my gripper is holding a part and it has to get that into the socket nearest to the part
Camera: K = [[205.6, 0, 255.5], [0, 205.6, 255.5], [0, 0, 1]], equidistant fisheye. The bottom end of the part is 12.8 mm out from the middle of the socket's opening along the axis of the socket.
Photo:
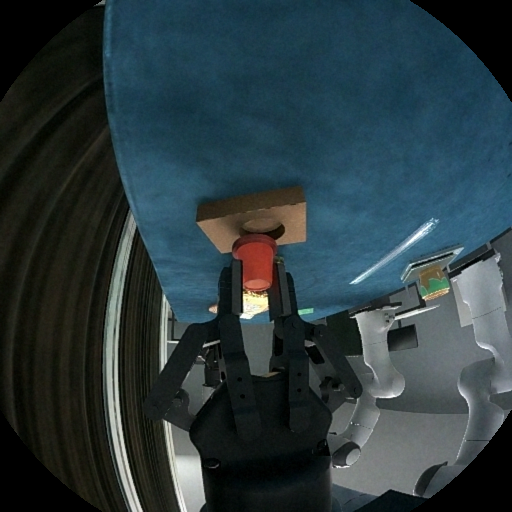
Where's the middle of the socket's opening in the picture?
(262, 232)

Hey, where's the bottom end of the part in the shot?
(254, 247)

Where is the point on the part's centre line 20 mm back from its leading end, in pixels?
(255, 271)

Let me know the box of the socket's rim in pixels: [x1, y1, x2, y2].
[238, 218, 285, 243]

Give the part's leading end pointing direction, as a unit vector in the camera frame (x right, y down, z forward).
[-0.06, -0.85, 0.52]

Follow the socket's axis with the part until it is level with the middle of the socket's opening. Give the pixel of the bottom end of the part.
(253, 232)

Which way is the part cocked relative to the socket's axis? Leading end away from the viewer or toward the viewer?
Away

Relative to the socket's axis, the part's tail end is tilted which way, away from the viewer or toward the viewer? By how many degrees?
6.0 deg toward

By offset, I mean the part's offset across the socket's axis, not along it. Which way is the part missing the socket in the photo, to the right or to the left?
It's missing it to the left.

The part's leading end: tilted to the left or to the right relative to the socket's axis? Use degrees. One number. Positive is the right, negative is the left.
-0.5
